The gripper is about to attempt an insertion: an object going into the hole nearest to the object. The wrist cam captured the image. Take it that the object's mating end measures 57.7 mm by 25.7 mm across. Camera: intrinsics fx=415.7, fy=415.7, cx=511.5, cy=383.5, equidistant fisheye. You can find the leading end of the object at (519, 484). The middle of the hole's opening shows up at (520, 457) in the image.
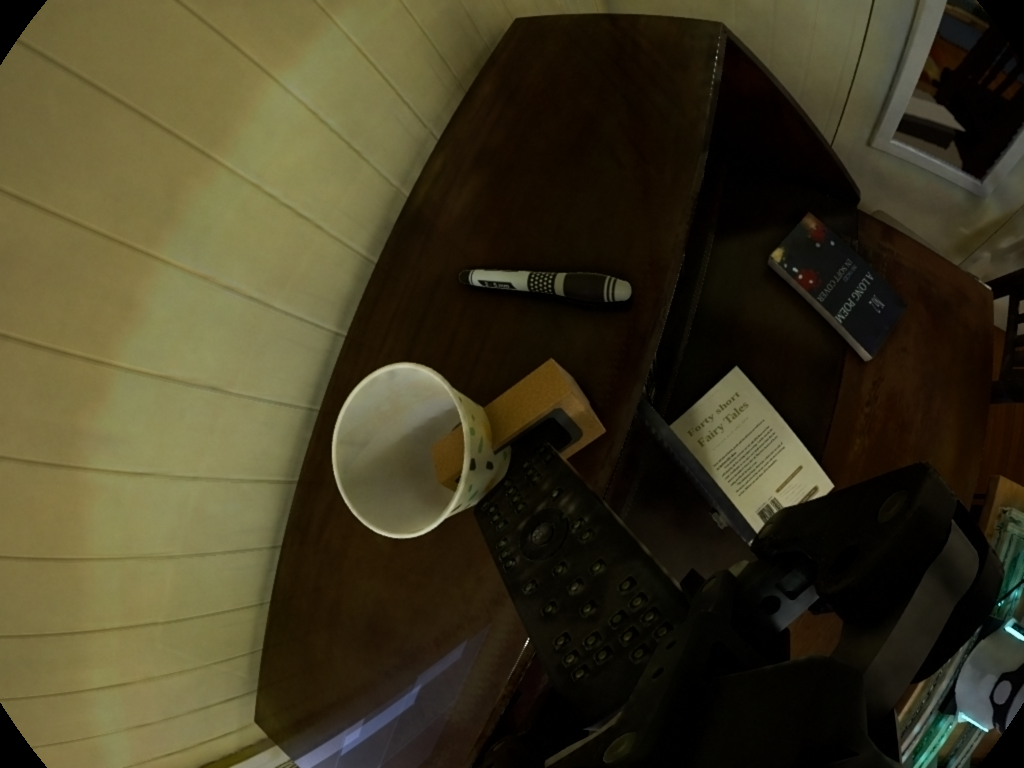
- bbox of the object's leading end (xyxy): [472, 439, 564, 524]
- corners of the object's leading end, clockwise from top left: (472, 505), (540, 439), (564, 462), (499, 524)
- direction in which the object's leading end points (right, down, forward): [-0.32, -0.32, 0.89]

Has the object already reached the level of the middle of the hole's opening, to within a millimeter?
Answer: no
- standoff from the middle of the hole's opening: 14.4 mm
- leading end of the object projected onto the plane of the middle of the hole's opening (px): (511, 465)
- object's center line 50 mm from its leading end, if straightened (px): (549, 559)

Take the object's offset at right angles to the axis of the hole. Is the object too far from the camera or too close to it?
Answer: Too far from the camera, by 3.4 mm.

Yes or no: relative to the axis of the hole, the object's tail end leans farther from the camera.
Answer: no

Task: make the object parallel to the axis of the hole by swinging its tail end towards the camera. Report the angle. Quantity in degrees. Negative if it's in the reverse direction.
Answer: -18

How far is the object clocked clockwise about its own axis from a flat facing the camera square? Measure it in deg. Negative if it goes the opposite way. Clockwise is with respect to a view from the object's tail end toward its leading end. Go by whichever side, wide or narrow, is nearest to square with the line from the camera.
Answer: -15

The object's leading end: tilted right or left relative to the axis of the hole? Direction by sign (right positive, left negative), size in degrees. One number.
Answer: -7

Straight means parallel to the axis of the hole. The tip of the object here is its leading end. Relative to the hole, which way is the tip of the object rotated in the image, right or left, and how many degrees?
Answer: Left, 7 degrees

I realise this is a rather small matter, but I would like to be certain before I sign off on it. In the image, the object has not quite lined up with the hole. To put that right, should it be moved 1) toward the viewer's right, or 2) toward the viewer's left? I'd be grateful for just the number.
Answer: 1
